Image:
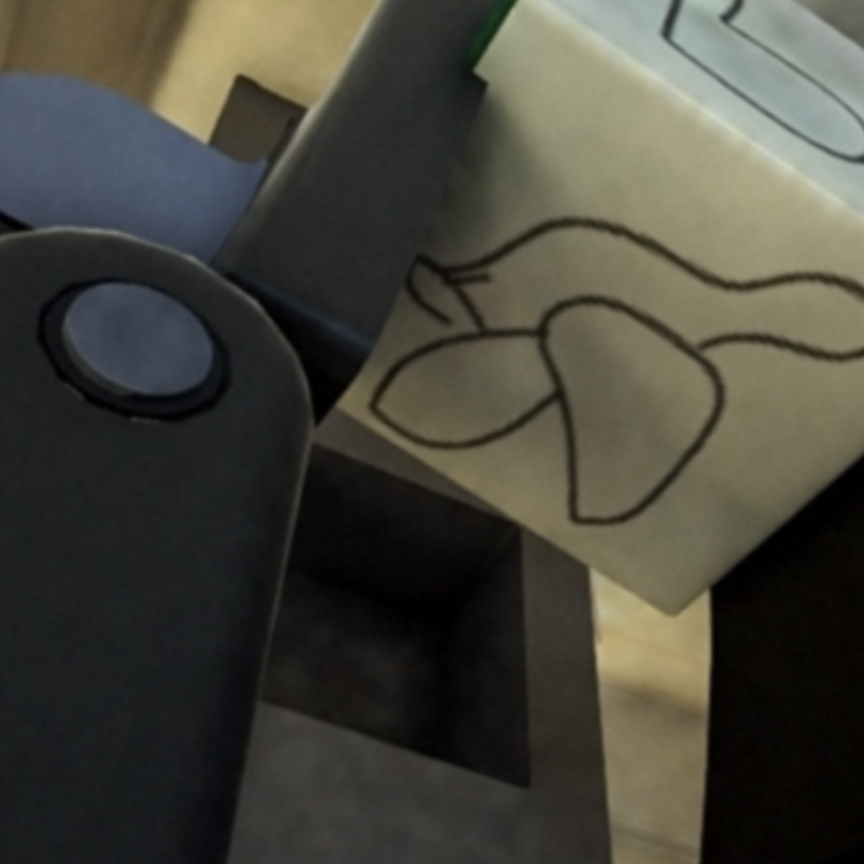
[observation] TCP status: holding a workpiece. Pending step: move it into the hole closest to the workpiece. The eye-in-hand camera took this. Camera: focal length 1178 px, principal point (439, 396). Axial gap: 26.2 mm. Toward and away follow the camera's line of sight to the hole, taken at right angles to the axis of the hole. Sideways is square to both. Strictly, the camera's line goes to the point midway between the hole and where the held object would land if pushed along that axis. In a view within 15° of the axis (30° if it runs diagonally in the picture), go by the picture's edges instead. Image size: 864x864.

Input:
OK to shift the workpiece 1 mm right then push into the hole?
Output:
Not yet. That move goes the wrong way. Tilt the workpiece's tail end 2° left and 2° to the far side, pivoting on its leading end. Roll it 14° counterclockwise, as seen from its tail end. Shift the workpiece 1 mm left. Then guide it straight in.

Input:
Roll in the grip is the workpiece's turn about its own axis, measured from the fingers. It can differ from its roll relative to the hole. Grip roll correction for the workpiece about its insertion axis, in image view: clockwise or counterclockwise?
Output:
counterclockwise

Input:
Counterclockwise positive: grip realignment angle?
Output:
+5°

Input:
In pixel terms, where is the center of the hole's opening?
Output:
(364, 583)

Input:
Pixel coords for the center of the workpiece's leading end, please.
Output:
(520, 379)

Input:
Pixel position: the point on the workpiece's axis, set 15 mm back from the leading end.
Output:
(635, 234)

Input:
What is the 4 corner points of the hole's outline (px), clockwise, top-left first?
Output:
(220, 404), (524, 526), (530, 791), (144, 662)

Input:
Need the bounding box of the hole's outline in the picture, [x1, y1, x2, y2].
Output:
[144, 404, 530, 791]

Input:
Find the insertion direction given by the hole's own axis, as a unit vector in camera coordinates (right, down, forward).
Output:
[-0.46, 0.68, 0.57]

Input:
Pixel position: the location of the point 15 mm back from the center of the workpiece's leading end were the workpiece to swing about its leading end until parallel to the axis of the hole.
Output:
(629, 226)

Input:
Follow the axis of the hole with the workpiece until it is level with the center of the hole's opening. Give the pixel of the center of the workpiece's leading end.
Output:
(371, 585)

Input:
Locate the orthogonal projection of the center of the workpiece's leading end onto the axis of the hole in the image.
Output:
(511, 376)
